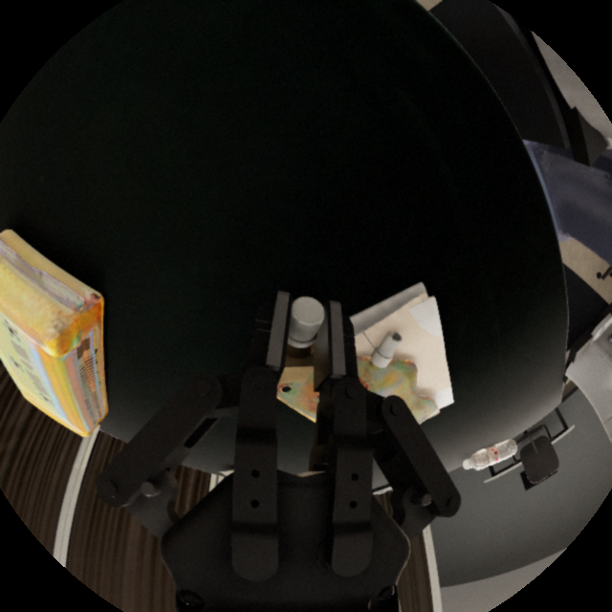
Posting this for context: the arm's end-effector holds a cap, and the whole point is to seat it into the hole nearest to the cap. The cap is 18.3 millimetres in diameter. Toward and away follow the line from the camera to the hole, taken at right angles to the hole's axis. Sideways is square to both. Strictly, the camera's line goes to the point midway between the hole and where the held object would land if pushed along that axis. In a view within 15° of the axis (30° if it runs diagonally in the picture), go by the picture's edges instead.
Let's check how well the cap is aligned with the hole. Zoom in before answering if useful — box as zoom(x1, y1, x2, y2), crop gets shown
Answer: zoom(250, 300, 350, 400)
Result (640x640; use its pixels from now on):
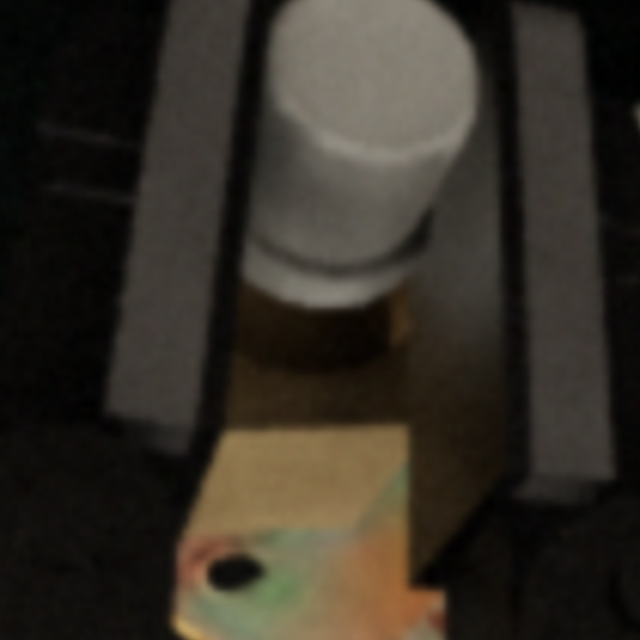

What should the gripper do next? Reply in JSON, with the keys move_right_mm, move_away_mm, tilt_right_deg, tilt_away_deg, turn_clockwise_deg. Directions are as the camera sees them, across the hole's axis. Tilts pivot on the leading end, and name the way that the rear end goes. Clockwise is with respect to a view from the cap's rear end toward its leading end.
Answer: {"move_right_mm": 0.7, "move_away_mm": 2.9, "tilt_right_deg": 1, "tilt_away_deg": 2, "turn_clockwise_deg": 0}

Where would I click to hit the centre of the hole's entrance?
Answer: [300, 255]

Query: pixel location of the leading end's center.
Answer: [316, 200]

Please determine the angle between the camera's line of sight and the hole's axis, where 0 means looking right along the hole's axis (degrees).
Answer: 31

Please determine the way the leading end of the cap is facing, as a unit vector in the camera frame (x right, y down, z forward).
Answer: [-0.23, 0.57, 0.79]

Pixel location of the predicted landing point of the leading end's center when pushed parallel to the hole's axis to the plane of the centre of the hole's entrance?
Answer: [279, 278]

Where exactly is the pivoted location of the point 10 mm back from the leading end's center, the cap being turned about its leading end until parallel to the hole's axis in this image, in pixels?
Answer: [349, 130]

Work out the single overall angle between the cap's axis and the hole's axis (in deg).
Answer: 2

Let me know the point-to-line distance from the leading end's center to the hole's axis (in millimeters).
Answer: 3.0
